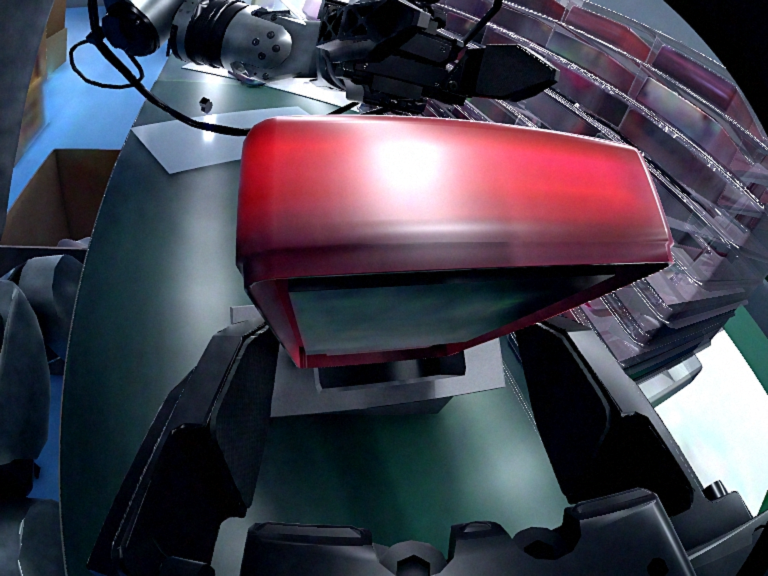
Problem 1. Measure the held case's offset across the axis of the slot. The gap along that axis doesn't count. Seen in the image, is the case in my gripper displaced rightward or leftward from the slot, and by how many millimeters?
Leftward, 8 mm

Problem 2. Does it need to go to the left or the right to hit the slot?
right

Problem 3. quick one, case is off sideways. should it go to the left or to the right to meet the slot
to the right

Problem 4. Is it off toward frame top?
Yes

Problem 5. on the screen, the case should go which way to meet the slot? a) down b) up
a

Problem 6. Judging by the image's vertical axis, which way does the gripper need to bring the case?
Down

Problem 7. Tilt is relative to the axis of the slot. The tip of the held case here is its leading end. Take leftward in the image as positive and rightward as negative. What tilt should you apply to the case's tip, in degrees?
-2°

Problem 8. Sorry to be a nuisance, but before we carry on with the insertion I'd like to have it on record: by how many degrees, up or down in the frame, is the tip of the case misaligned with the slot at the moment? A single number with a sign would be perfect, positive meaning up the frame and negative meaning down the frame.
-4°

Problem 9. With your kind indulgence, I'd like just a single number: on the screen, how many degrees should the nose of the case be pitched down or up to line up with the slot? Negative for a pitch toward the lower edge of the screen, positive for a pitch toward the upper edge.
+4°
